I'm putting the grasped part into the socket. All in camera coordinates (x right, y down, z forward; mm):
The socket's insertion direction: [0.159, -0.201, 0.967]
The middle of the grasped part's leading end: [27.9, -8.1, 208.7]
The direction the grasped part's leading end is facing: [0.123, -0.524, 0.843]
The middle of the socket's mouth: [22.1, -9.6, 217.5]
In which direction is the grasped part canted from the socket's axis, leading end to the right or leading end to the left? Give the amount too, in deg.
2° left
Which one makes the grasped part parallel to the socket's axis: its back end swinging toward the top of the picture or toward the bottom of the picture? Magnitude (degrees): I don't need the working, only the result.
20° up
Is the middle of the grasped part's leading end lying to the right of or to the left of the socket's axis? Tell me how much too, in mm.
7.2 mm right
